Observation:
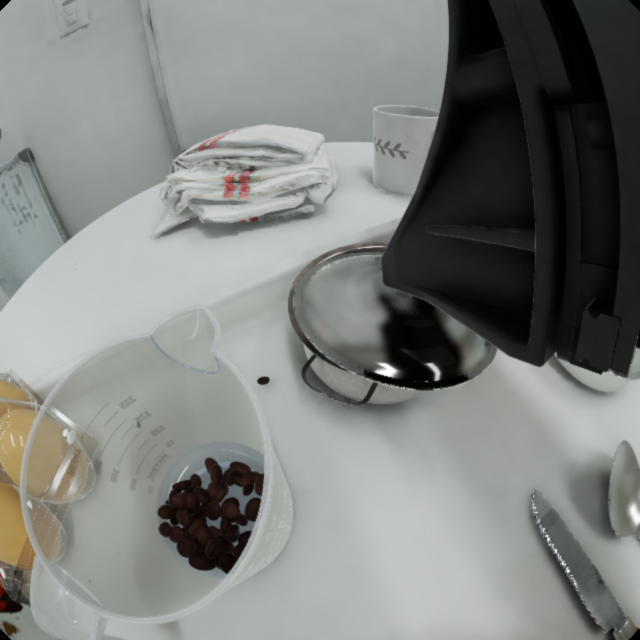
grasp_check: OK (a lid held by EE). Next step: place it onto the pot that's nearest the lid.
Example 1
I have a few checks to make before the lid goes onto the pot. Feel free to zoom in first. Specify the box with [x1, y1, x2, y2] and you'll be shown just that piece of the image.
[220, 140, 590, 510]
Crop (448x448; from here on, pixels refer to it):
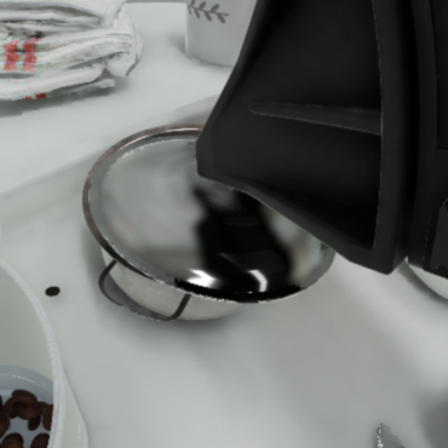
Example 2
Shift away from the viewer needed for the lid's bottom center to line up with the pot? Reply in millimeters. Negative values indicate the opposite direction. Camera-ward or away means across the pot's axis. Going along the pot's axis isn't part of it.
20.3
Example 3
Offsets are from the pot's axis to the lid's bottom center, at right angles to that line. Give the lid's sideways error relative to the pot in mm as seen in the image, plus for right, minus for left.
+8.7 mm
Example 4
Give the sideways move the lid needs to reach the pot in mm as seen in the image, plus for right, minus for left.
-8.7 mm
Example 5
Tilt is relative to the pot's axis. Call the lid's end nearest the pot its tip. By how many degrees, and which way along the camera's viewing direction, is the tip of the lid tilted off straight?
10° toward the camera
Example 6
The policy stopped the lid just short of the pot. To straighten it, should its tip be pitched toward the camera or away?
Its tip should be pitched away from the camera.
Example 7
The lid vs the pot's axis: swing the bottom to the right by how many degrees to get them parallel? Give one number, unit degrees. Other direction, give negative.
5
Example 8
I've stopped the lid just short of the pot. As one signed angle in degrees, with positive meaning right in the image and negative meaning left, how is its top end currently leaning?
5°
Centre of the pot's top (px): (197, 188)
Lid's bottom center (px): (218, 199)
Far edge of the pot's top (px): (207, 124)
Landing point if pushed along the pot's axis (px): (213, 227)
